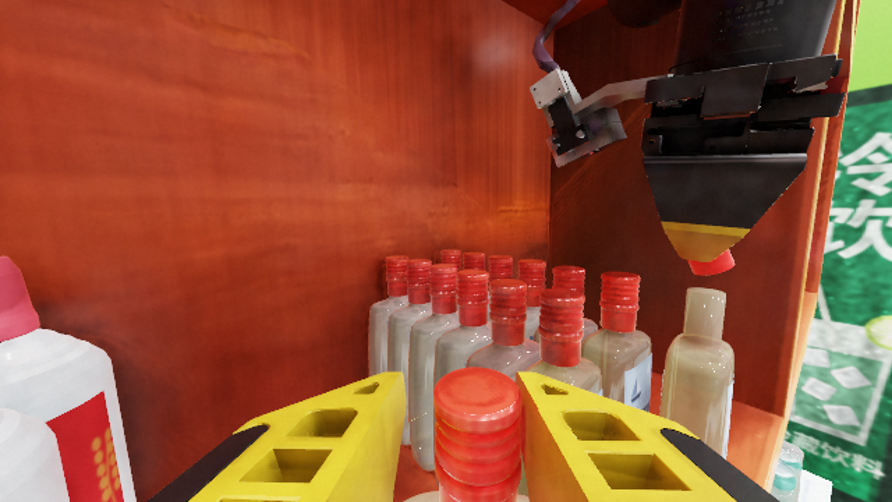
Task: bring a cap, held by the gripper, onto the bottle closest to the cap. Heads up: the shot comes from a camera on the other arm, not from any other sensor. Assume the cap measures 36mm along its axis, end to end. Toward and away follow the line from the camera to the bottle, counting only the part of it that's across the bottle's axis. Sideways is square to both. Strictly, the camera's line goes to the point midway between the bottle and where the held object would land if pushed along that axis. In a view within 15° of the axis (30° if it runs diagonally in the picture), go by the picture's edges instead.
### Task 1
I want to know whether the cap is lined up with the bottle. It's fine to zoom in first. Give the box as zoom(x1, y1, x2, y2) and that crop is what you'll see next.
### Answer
zoom(670, 200, 810, 340)
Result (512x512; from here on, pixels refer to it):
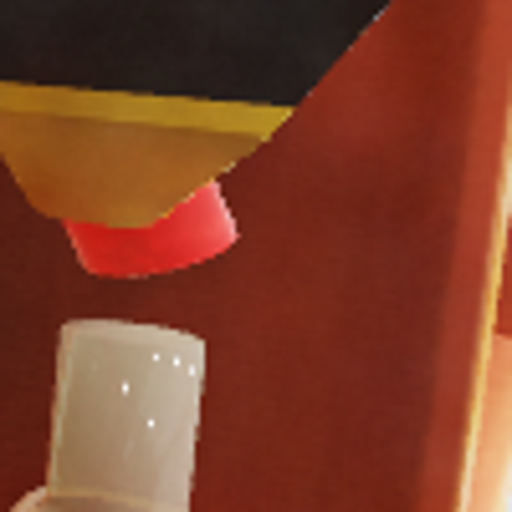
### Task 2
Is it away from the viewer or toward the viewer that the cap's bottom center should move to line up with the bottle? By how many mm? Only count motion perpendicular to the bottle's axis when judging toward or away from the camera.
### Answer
Hard to tell from this view: probably between 20 mm toward and 3 mm toward. I'd look again from closer, or from another side.
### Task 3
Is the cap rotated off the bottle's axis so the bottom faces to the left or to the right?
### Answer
right
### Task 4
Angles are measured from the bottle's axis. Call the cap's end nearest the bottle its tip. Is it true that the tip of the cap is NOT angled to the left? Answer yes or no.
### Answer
yes
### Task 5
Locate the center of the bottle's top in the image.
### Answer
[130, 334]
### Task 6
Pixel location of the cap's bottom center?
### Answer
[158, 252]
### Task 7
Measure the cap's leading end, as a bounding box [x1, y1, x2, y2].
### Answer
[84, 226, 238, 278]
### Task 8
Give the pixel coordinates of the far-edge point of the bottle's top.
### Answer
[132, 323]
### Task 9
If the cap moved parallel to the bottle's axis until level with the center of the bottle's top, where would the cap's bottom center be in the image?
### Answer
[151, 324]
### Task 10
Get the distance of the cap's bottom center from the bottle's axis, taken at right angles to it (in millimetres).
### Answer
11 mm
